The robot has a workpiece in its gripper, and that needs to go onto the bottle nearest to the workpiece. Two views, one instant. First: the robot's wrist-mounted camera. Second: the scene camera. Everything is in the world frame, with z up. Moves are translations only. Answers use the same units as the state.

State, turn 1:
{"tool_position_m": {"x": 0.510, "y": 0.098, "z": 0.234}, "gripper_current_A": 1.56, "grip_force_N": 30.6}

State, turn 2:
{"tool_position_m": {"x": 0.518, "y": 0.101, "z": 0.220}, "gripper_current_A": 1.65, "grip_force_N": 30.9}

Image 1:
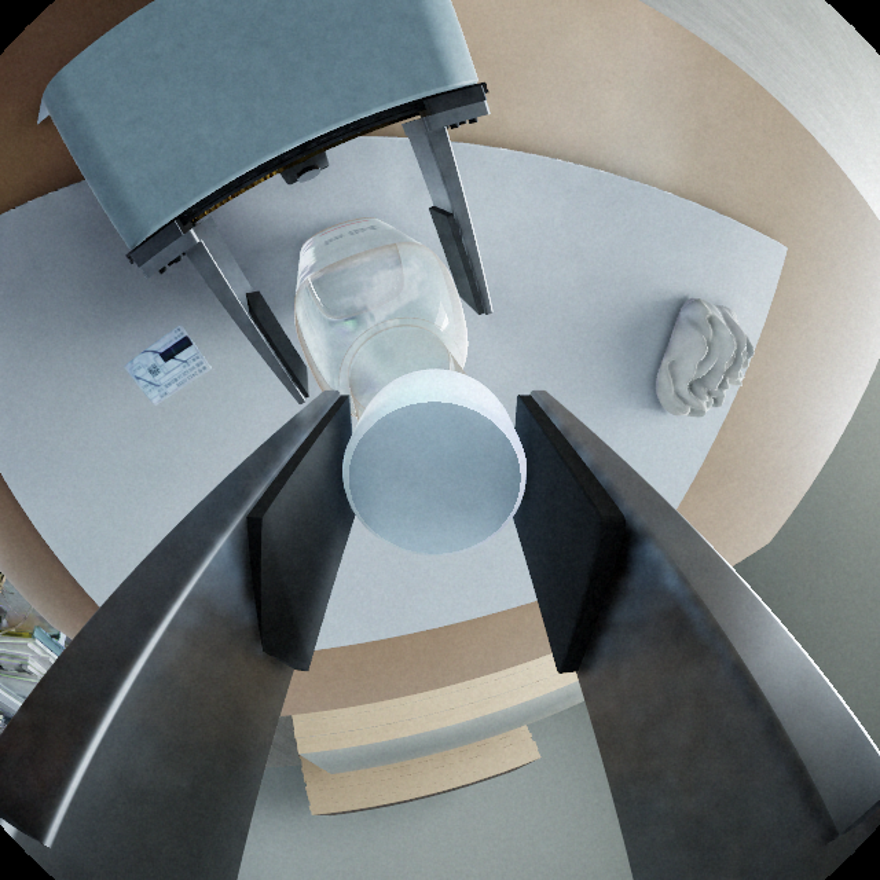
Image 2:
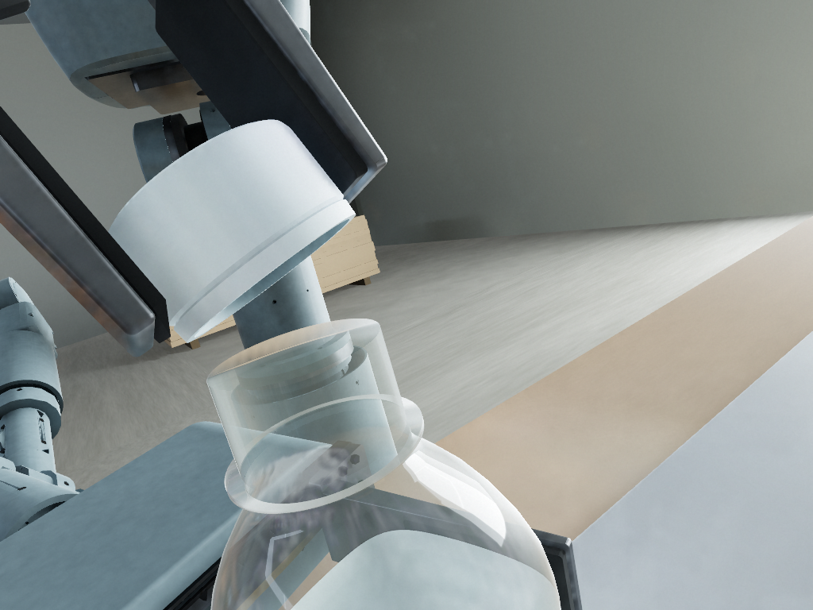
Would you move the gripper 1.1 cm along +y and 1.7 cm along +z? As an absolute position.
{"x": 0.518, "y": 0.112, "z": 0.237}
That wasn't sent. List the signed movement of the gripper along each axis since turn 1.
{"x": 0.008, "y": 0.003, "z": -0.014}
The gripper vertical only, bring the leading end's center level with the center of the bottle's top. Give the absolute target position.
{"x": 0.518, "y": 0.101, "z": 0.206}
